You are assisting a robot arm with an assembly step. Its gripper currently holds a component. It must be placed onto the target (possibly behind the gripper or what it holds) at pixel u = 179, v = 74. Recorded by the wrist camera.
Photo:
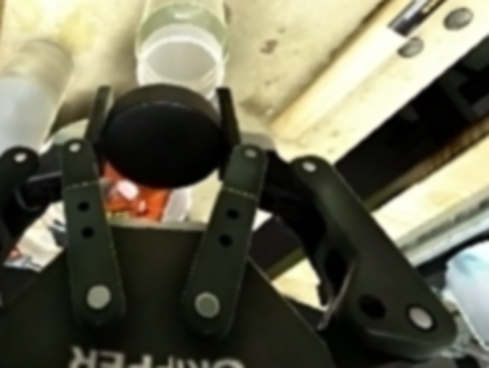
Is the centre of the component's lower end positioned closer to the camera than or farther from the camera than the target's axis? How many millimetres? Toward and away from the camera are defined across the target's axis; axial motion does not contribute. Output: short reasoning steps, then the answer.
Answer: Leading end at (163, 131), target at (179, 74)
Gap along the axis ≈ 28.7 mm
Pushed straight on, it lands at (167, 92)
Its miss has a component of 18.0 px farther from the camera
Scale that way ≈ 1.73 px/mm
Offset = 18.0 / 1.73 = 10.4 mm
Final answer: 10.4 mm farther
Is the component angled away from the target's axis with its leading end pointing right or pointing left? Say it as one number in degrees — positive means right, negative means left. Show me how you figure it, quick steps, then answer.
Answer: Leading end at (163, 131)
10 mm back along its center line: (161, 147)
If it were straight, that would be at (161, 148)
The difference has a component of 0.3 px right
At about 2.47 px/mm, that's 0.3 / 2.47 = 0.1 mm
Its tail end leans asin(0.1 / 10) = 1° that way, so its leading end points left
Final answer: -1
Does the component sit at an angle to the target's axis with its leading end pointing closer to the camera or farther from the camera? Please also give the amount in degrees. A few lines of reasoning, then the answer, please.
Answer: If it were straight, the component would be seen about 42° from end-on
It's seen about 42° from end-on
Its tail end leans 42 - 42 = 0°
Final answer: 0 degrees
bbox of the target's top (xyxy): [136, 35, 223, 108]
